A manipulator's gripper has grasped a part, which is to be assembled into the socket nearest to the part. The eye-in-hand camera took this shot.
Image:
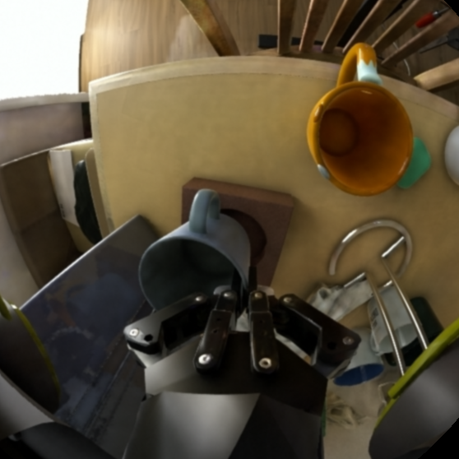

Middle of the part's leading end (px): [215, 246]
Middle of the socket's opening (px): [229, 242]
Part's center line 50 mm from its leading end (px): [203, 267]
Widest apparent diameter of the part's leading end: 69 px
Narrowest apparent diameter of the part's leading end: 62 px
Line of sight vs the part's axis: 26°
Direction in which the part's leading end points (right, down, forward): [0.22, -0.26, 0.94]
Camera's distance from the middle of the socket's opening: 25.0 cm
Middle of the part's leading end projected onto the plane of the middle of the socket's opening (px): [217, 240]
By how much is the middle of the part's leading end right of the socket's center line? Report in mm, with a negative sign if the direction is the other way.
-13.6
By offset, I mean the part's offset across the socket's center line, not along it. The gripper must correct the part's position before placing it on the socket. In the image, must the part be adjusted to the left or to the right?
To the right
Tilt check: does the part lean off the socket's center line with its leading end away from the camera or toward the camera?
Away
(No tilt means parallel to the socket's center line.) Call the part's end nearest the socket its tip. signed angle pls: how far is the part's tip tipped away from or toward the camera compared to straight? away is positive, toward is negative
+10°
